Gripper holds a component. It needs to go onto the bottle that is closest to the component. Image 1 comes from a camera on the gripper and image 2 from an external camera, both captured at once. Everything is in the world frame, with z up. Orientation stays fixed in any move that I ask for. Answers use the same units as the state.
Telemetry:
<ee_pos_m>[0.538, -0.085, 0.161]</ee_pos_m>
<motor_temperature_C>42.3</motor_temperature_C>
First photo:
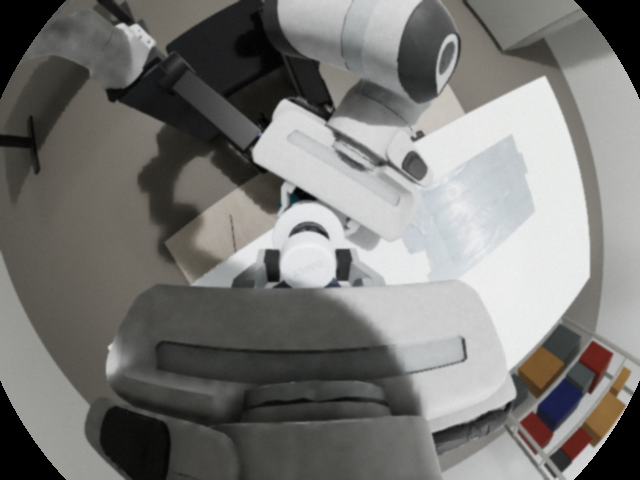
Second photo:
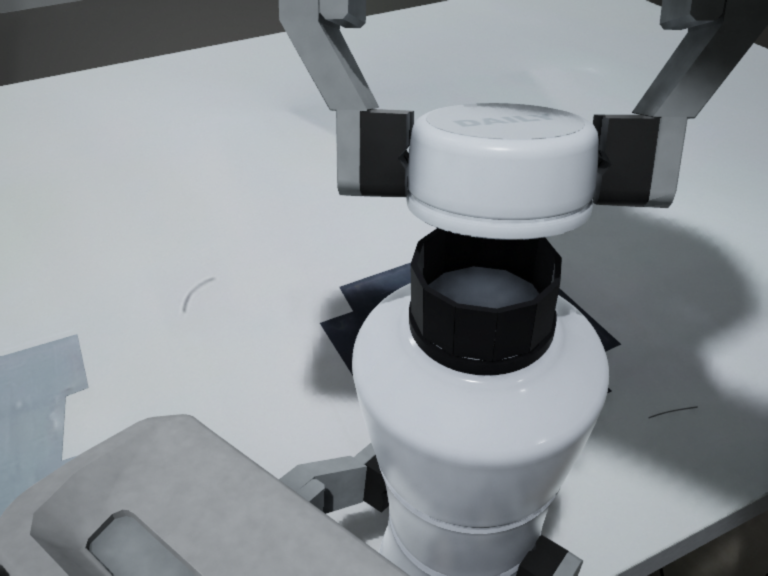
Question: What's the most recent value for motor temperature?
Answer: 42.3 C
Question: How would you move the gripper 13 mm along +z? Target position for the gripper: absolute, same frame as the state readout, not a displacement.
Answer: [0.538, -0.085, 0.174]
